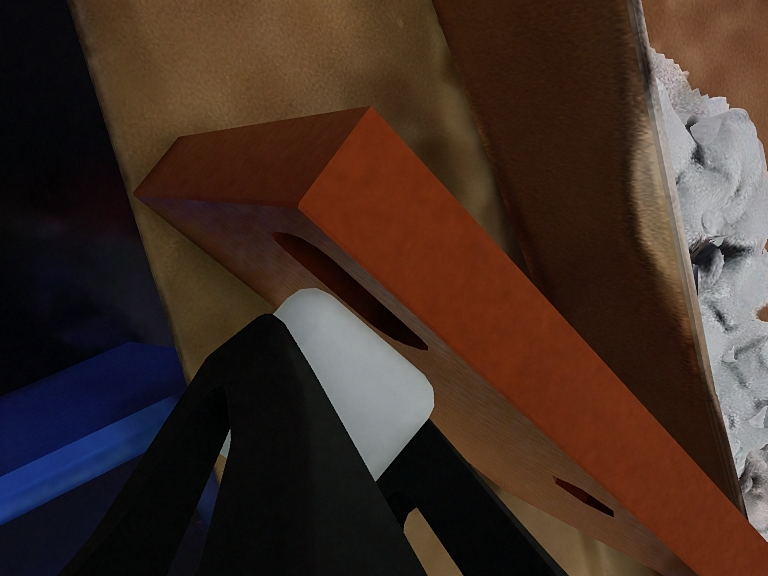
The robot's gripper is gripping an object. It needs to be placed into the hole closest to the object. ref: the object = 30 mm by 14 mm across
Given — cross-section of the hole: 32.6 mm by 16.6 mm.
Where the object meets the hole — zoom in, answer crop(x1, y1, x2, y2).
crop(190, 90, 620, 520)
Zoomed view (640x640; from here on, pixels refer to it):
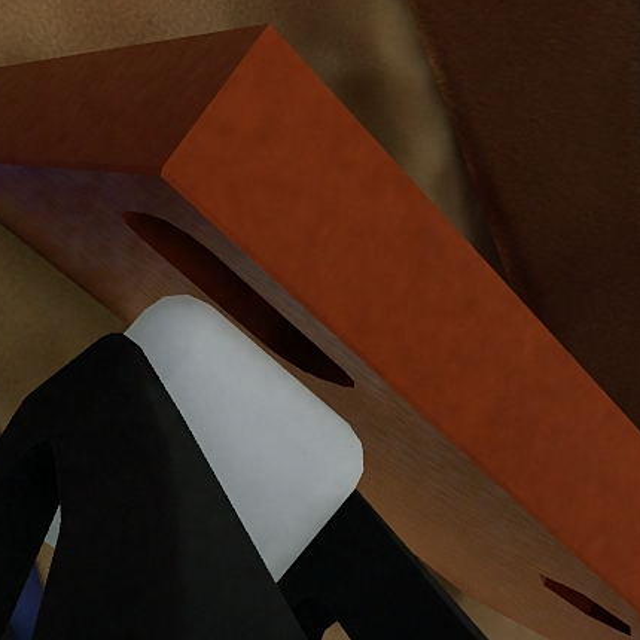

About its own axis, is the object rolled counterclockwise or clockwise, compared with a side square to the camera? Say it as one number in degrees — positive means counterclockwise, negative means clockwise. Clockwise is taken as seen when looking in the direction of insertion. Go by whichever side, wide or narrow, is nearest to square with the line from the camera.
-16

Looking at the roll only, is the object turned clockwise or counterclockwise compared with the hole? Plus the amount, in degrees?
17 degrees counterclockwise

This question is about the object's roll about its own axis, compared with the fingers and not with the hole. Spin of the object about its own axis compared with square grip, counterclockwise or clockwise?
Counterclockwise

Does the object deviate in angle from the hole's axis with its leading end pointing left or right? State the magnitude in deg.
6 degrees right

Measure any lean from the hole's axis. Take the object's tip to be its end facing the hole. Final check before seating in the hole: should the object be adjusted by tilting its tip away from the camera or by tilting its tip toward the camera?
It should be adjusted by tilting its tip 9° away from the camera.
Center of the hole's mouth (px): (241, 303)
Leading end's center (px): (279, 364)
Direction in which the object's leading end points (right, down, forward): [0.65, -0.76, 0.08]
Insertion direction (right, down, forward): [0.55, -0.80, 0.24]
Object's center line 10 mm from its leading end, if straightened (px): (228, 440)
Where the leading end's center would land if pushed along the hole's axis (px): (295, 340)
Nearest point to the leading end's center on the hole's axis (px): (224, 327)
